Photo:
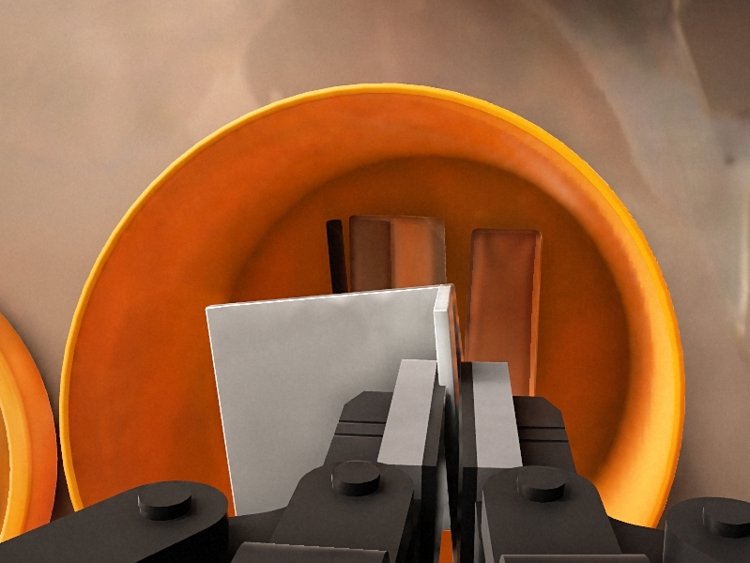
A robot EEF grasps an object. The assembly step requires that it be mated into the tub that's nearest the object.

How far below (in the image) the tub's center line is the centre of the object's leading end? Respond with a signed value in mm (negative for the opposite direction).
+1.0

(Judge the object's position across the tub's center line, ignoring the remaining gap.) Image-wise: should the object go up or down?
Up

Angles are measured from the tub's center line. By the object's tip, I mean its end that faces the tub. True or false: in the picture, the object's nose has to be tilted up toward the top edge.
False

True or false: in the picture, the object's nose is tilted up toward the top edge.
True

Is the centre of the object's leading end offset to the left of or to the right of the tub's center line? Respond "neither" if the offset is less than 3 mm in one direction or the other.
neither

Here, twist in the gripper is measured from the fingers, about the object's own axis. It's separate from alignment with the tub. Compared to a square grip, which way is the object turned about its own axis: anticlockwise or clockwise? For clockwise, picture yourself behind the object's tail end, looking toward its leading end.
anticlockwise

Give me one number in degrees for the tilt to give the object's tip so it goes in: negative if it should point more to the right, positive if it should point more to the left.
-4.1°

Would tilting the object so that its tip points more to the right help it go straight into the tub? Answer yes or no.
yes
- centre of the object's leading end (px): (345, 414)
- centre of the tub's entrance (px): (368, 396)
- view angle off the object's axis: 13.1 deg
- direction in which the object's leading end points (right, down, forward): [0.01, 0.00, 1.00]

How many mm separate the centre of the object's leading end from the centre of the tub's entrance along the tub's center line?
Unclear from nearly end-on: probably 11 to 32 mm. A side view would help.
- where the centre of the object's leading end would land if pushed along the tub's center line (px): (365, 402)
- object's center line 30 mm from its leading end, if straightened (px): (301, 443)
